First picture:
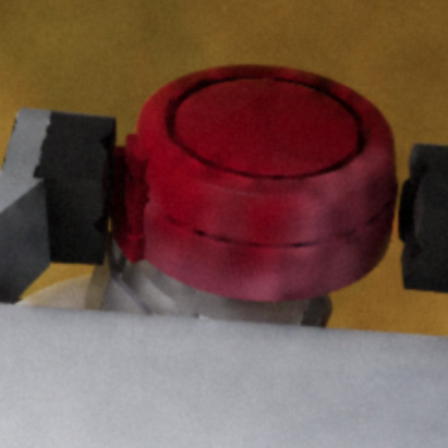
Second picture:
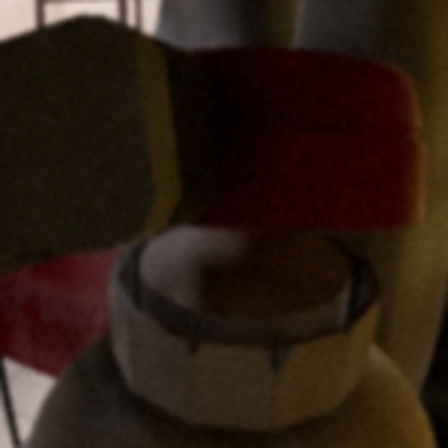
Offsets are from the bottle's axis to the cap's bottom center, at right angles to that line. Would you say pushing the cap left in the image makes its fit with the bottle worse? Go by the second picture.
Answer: No
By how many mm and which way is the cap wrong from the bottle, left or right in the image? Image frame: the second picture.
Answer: 1.2 mm right
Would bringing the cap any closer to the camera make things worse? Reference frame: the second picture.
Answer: Yes
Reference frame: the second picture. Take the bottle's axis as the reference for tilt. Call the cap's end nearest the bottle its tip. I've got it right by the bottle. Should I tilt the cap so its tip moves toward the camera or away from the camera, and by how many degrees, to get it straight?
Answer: Tip away from the camera, 15°
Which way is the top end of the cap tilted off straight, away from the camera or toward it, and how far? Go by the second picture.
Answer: Away from the camera, 15 degrees
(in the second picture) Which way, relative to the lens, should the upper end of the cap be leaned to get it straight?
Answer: Toward the lens
